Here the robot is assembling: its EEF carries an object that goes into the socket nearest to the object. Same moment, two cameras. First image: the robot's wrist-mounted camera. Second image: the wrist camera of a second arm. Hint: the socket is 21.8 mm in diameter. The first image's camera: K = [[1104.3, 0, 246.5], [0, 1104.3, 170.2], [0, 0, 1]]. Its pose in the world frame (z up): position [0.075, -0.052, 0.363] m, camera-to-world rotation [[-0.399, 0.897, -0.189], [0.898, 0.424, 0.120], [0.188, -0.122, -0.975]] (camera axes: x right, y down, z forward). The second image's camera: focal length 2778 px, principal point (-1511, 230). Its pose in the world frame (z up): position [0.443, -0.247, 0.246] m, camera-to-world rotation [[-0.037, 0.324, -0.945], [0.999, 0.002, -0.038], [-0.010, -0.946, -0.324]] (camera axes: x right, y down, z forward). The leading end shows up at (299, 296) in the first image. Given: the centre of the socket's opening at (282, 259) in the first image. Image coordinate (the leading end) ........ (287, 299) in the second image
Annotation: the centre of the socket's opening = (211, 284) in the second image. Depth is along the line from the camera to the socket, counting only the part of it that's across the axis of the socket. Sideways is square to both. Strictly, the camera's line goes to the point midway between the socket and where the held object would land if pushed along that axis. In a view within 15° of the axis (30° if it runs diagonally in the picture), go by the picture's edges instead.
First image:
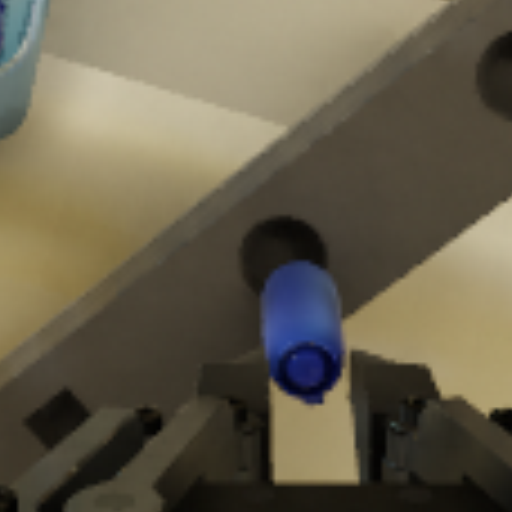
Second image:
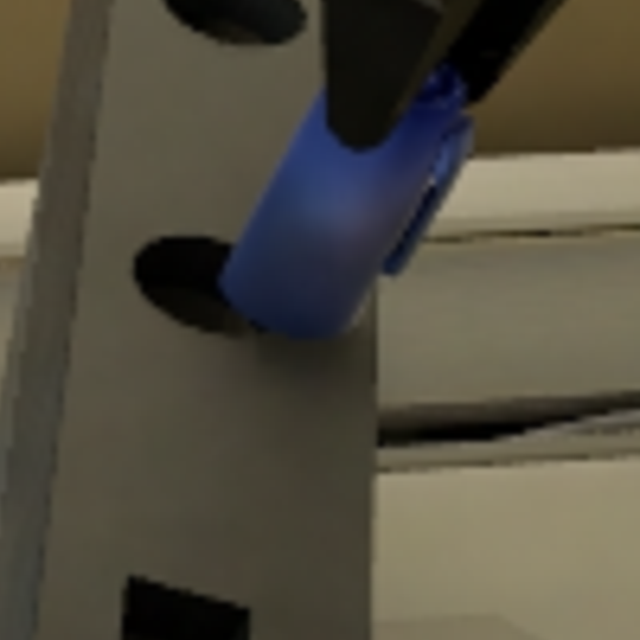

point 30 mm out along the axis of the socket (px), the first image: (282, 304)
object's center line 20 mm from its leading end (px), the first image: (302, 327)
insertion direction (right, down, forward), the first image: [0.03, -0.25, 0.97]
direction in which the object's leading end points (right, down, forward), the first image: [0.01, -0.24, 0.97]
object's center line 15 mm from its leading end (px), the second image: (327, 225)
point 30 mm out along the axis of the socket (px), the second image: (288, 136)
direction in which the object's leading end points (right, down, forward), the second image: [0.05, 0.73, 0.68]
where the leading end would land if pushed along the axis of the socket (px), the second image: (280, 310)
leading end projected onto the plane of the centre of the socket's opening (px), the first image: (299, 292)
